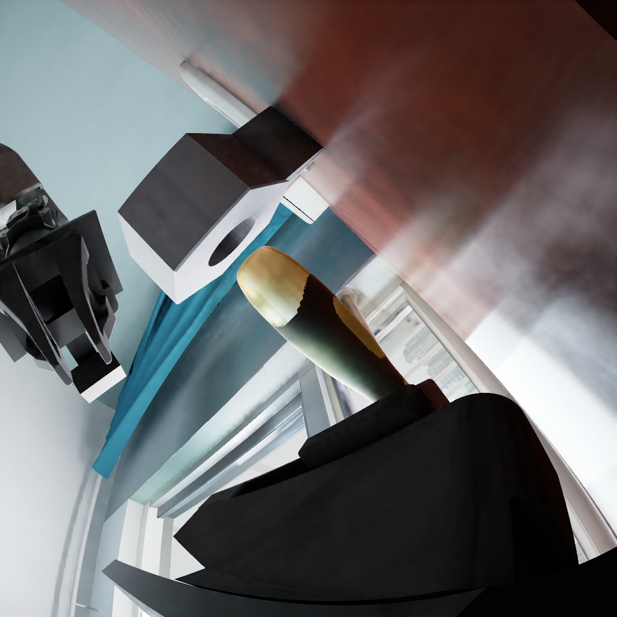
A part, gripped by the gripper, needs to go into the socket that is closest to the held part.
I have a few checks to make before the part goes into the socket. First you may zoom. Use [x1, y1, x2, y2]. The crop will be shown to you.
[180, 90, 460, 370]
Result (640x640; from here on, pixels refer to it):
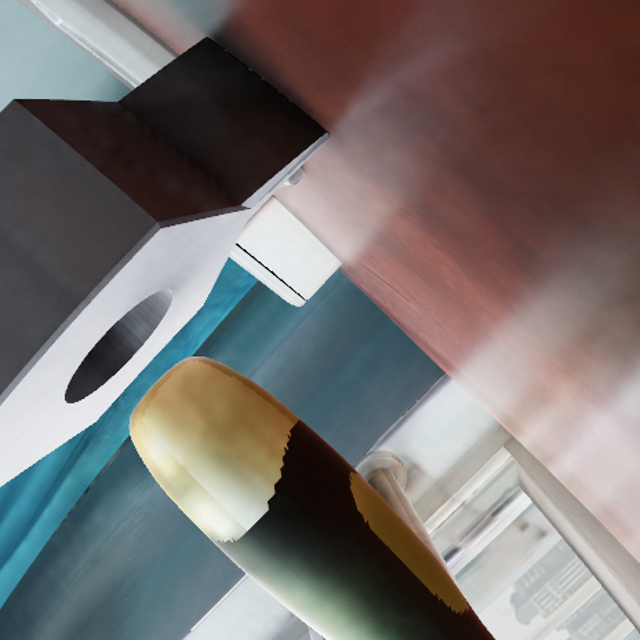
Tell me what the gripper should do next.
Move the part 3.7 mm to the near side. Then guide it straight in.
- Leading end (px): [154, 384]
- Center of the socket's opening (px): [119, 347]
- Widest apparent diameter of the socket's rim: 153 px
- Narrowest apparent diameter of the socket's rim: 36 px
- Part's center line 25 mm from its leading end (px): [287, 508]
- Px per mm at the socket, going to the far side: 1.8
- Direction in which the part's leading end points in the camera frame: [-0.73, -0.68, -0.10]
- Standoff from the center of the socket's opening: 6.3 mm
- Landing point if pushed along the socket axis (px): [122, 353]
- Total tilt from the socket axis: 1°
